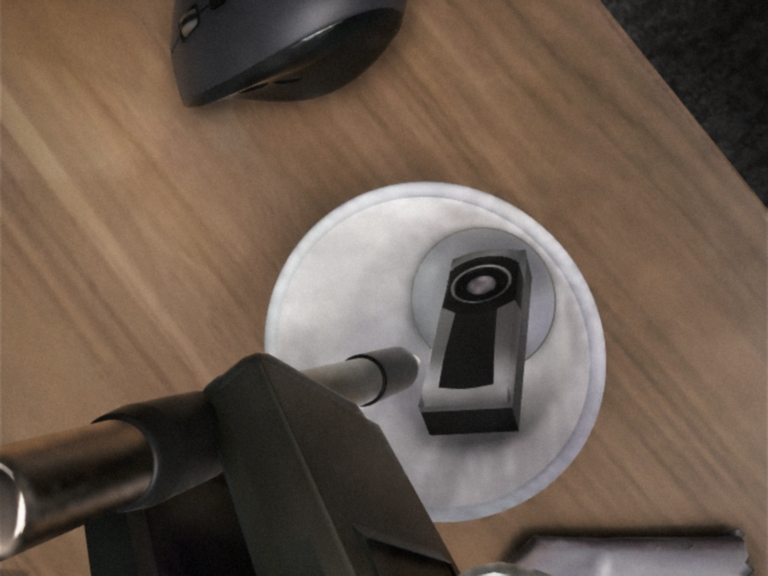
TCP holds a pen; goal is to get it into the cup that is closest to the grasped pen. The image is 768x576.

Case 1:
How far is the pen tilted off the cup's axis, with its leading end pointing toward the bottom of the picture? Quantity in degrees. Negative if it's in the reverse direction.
10

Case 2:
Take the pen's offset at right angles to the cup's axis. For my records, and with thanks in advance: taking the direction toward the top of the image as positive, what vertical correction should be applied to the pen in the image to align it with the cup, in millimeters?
-1 mm

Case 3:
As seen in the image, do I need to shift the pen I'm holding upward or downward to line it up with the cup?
downward

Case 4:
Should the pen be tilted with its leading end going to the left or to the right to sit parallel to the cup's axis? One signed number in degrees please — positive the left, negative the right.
-4
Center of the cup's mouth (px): [422, 357]
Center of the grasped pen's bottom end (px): [412, 363]
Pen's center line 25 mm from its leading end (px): [390, 371]
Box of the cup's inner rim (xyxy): [275, 196, 590, 511]
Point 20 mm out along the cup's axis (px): [401, 377]
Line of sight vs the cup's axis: 19°
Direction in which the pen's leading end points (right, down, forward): [0.22, 0.04, 0.97]
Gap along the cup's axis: 12 mm
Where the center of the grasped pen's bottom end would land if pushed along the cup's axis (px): [423, 353]
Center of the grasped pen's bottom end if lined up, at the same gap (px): [411, 368]
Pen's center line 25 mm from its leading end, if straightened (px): [382, 391]
